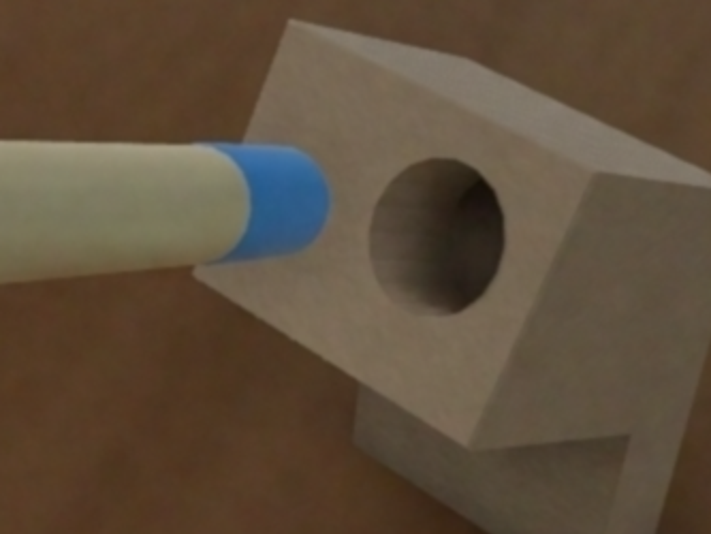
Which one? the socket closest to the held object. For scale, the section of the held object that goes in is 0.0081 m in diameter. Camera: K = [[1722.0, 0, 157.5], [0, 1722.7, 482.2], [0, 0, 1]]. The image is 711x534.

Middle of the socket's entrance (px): (434, 238)
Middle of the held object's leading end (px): (294, 201)
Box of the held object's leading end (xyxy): [251, 152, 338, 249]
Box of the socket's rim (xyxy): [368, 157, 504, 318]
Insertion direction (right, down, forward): [0.65, -0.07, 0.75]
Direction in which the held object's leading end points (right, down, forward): [0.50, -0.16, 0.85]
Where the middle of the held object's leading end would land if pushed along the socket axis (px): (457, 215)

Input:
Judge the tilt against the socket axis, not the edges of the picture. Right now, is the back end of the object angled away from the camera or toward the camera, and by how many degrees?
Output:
Toward the camera, 11 degrees

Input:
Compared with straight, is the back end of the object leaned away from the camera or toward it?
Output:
Toward the camera

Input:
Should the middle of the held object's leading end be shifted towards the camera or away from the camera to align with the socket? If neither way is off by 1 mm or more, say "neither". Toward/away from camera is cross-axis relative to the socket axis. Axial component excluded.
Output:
Away

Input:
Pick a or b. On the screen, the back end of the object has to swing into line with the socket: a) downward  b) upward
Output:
b
